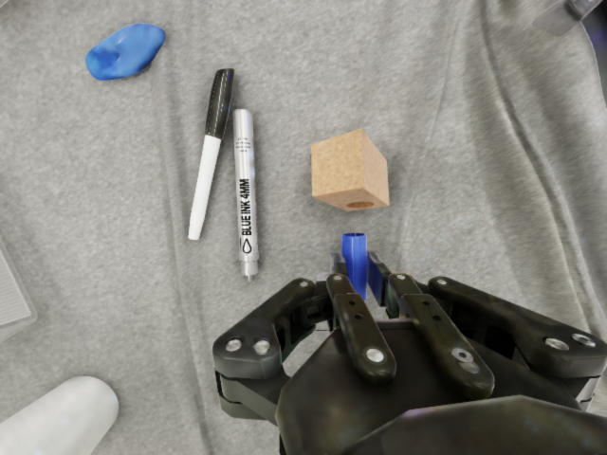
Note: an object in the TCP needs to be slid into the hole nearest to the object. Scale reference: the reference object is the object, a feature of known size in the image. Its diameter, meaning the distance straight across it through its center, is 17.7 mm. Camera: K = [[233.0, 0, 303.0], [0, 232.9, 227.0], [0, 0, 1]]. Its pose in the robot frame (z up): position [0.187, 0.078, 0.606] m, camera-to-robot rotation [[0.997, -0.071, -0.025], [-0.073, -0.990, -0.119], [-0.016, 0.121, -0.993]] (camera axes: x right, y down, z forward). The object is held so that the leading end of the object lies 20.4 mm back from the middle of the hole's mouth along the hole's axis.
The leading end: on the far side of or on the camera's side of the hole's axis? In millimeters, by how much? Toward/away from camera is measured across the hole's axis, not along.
Can't tell exactly from this view: probably between 6.0 mm to the camera's side and 8.0 mm to the far side. I'd look again from closer, or from another side.

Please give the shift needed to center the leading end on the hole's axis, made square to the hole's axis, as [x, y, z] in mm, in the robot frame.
[4.3, 0.6, 3.2]

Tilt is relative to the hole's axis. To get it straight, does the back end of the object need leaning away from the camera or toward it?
Toward the camera

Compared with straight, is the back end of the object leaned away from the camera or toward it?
Away from the camera

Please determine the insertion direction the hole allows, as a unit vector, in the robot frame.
[0.06, 0.97, -0.25]

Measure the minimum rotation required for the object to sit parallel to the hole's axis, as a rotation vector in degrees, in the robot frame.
[-14, 0, -2]

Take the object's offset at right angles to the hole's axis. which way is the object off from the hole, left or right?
left

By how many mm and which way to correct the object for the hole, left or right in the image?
4.8 mm right

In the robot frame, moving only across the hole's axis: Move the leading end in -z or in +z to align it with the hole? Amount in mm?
Can't tell exactly from this view: somewhere between 1.0 mm +z and 12.0 mm +z. I'd look again from closer, or from another side.
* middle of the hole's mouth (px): [359, 204]
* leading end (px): [353, 234]
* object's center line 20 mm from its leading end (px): [354, 262]
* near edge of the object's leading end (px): [353, 236]
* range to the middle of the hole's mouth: 16.8 cm
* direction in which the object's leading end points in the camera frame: [-0.04, -0.99, -0.11]
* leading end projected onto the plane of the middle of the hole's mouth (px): [352, 206]
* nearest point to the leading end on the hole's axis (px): [361, 234]
